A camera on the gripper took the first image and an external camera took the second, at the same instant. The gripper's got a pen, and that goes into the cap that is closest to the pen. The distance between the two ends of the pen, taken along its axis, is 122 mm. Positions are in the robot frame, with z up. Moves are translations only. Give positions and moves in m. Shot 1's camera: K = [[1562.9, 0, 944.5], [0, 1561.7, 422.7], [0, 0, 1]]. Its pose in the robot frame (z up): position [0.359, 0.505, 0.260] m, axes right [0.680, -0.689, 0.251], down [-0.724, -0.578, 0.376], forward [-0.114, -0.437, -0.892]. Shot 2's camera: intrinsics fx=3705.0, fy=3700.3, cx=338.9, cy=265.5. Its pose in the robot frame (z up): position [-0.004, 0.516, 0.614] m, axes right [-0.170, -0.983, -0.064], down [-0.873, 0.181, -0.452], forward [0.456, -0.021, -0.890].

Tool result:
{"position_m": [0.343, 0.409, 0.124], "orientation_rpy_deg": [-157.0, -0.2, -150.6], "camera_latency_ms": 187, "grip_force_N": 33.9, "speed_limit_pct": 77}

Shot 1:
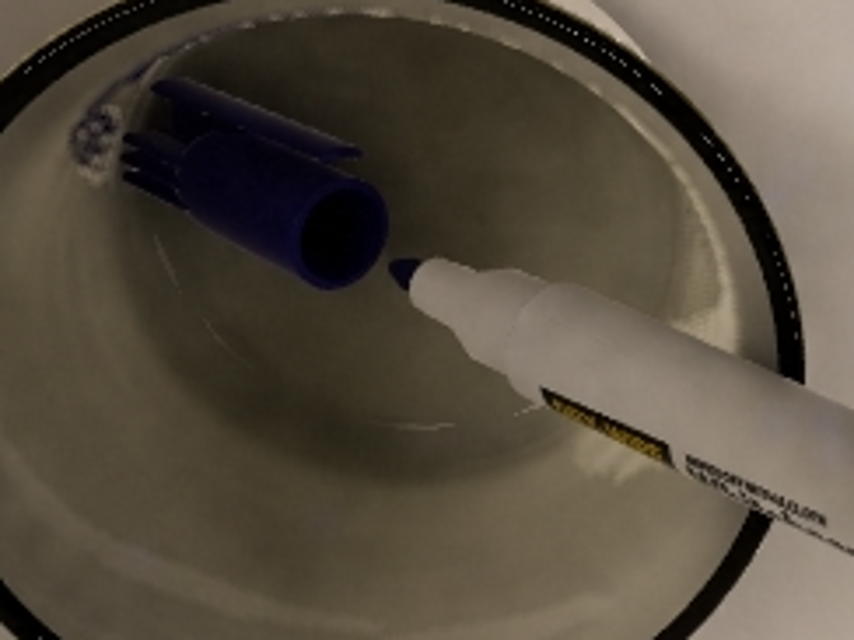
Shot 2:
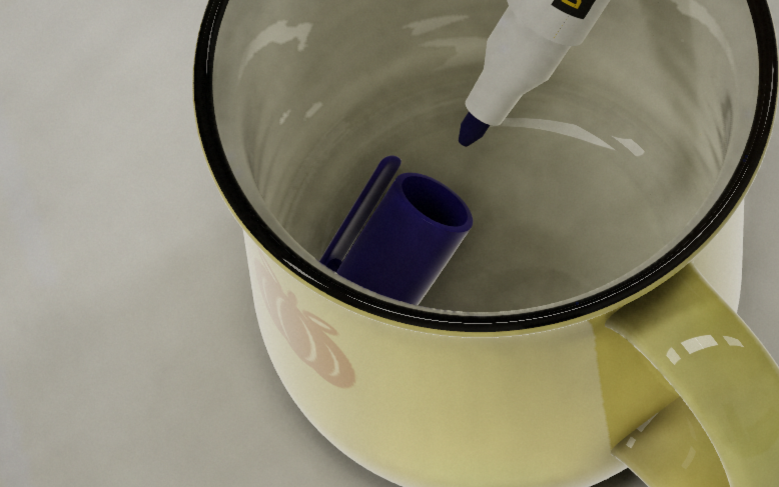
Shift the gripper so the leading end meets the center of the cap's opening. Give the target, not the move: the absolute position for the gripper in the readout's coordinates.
[0.339, 0.415, 0.113]
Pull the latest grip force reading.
33.9 N
